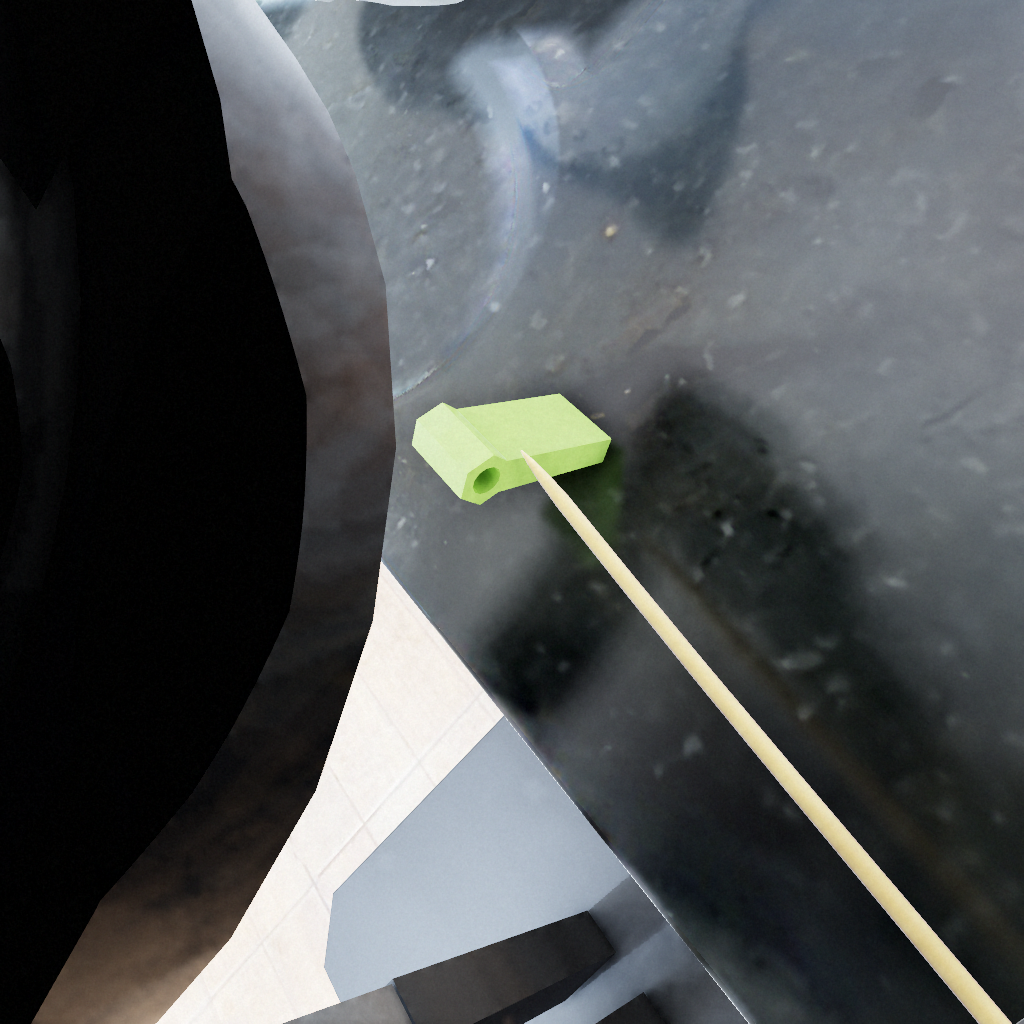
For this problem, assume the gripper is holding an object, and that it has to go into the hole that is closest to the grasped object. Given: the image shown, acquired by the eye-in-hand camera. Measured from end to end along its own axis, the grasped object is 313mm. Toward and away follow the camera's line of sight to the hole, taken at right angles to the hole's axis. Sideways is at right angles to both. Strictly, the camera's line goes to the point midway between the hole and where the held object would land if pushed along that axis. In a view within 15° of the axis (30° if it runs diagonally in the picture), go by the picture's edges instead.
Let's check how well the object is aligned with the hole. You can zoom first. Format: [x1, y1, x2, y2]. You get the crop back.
[400, 340, 580, 520]
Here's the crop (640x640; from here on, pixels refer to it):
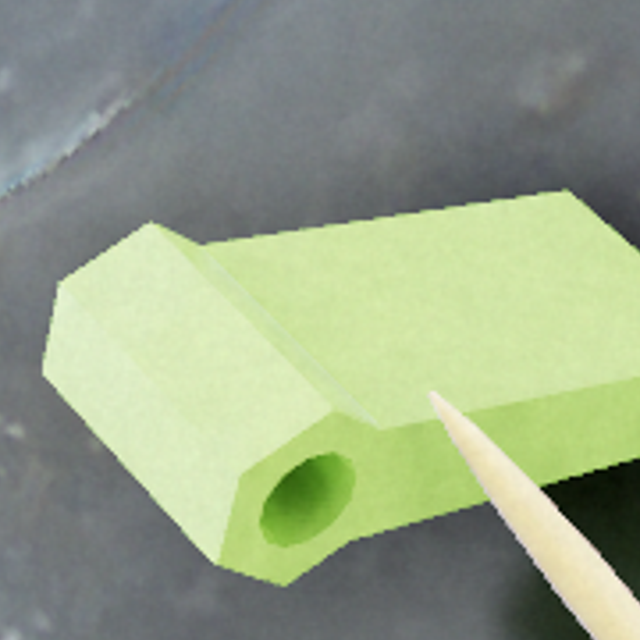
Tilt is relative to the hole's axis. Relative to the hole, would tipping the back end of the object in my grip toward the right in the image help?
Yes
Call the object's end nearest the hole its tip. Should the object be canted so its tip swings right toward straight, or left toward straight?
Left
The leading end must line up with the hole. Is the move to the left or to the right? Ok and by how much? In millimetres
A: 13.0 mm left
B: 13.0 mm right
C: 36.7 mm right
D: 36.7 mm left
A
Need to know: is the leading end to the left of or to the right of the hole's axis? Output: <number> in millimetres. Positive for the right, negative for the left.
13.0
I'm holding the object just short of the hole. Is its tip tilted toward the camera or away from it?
Away from the camera.
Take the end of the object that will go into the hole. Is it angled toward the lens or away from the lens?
Away from the lens
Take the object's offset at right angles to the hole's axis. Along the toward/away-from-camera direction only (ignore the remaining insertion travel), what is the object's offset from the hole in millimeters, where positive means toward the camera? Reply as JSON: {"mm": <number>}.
{"mm": 7.5}
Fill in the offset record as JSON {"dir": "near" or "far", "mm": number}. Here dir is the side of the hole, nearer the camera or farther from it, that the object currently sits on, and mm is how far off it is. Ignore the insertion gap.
{"dir": "near", "mm": 7.5}
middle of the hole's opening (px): [308, 500]
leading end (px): [431, 394]
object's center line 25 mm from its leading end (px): [602, 598]
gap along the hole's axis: 6.5 mm
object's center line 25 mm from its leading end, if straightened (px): [629, 587]
